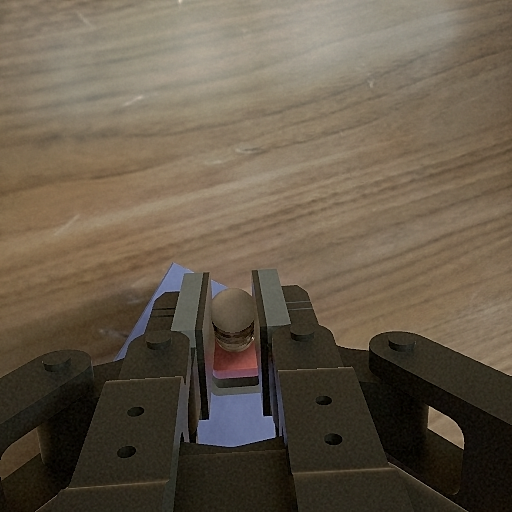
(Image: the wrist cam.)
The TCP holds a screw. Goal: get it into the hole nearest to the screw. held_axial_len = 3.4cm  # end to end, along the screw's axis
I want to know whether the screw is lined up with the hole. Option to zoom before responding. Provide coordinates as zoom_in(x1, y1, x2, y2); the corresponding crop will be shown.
zoom_in(170, 290, 340, 460)
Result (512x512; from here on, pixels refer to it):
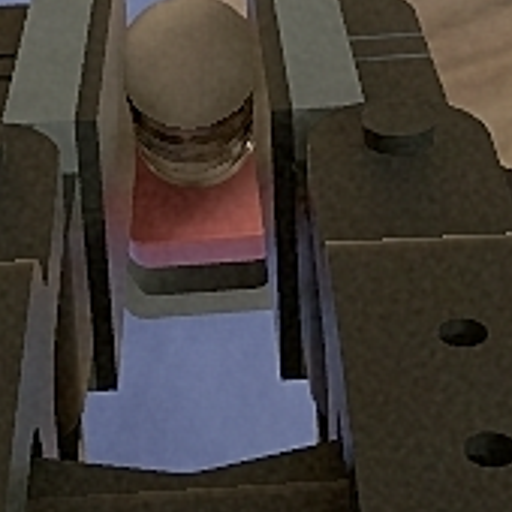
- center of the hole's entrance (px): (199, 189)
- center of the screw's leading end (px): (197, 159)
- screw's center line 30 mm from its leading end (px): (189, 69)
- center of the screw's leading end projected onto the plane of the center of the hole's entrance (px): (202, 205)
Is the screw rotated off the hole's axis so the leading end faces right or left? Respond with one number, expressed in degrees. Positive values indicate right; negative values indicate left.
-1
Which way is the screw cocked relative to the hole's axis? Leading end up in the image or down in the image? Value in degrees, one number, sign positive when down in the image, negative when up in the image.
-1
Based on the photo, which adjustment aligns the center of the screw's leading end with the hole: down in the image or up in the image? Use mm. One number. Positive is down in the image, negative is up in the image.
-1.9
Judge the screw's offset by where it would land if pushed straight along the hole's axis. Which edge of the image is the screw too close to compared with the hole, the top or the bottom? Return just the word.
bottom
